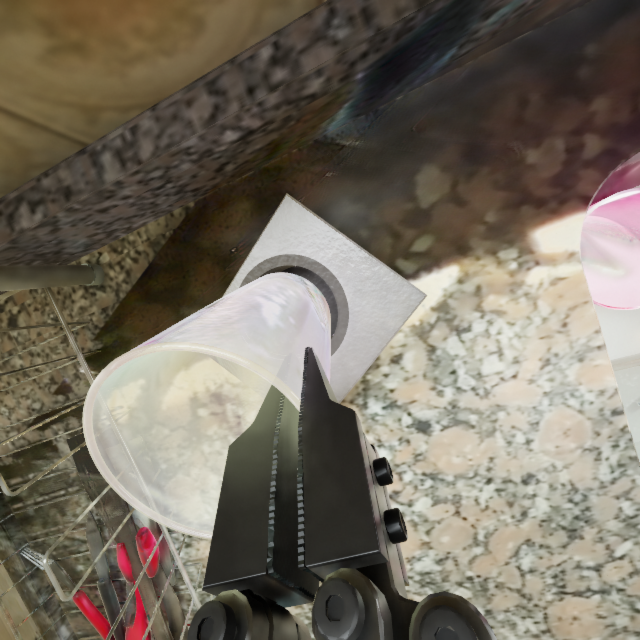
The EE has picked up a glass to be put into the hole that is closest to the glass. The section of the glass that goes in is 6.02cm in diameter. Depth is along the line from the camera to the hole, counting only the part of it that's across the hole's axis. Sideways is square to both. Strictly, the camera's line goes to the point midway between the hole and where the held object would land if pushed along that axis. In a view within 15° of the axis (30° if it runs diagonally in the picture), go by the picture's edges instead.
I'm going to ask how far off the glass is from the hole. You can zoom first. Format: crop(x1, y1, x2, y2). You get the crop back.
crop(130, 180, 420, 470)
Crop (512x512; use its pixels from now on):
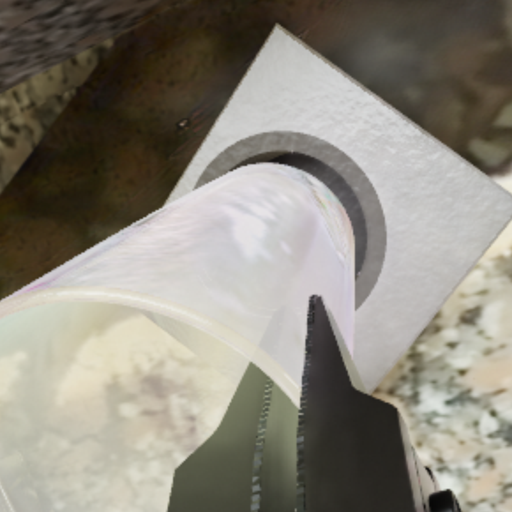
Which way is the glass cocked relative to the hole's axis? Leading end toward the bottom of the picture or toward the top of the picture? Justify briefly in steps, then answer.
Leading end at (274, 241)
50 mm back along its center line: (233, 309)
If it were straight, that would be at (219, 271)
The difference has a component of 39.8 px toward the bottom of the picture
At about 3.91 px/mm, that's 39.8 / 3.91 = 10.2 mm
Its tail end leans asin(10.2 / 50) = 12° that way, so its leading end points toward the top of the picture
=> up
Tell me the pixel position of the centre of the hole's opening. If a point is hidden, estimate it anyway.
(282, 237)
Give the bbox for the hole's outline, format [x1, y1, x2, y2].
[202, 150, 367, 318]
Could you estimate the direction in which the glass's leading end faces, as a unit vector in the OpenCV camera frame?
[0.11, -0.36, 0.93]
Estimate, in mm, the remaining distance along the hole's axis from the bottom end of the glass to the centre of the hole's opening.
12.3 mm
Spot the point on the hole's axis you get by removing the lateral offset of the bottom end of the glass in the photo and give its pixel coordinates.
(273, 242)
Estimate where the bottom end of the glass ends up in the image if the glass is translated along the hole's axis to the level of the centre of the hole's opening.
(283, 236)
